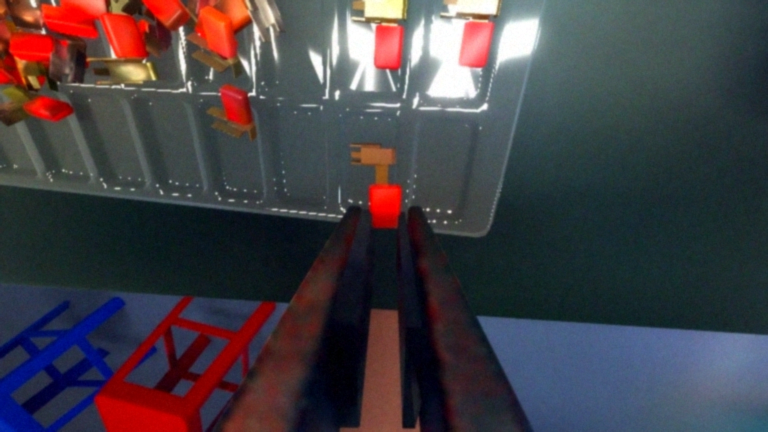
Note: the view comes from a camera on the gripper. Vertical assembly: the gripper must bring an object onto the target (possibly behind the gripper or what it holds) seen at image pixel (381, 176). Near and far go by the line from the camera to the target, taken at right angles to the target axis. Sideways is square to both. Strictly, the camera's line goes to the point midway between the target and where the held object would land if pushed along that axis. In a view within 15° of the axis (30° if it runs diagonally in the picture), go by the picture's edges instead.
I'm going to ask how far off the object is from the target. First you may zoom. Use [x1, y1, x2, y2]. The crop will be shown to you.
[350, 120, 450, 220]
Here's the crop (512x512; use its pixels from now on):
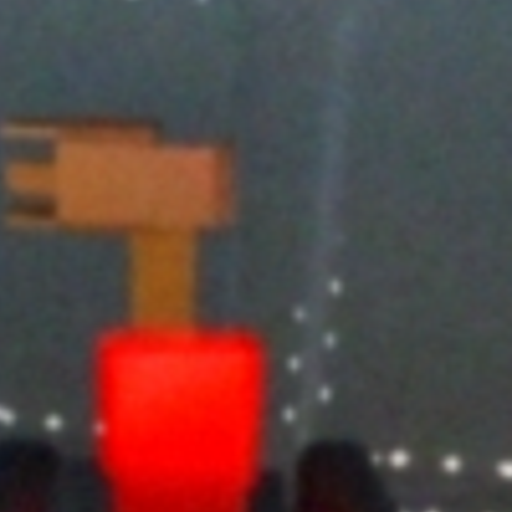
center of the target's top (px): [162, 287]
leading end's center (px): [179, 427]
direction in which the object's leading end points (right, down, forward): [0.02, -0.38, 0.92]
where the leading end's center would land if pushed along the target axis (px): [225, 289]
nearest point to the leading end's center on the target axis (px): [96, 422]
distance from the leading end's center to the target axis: 4.5 mm
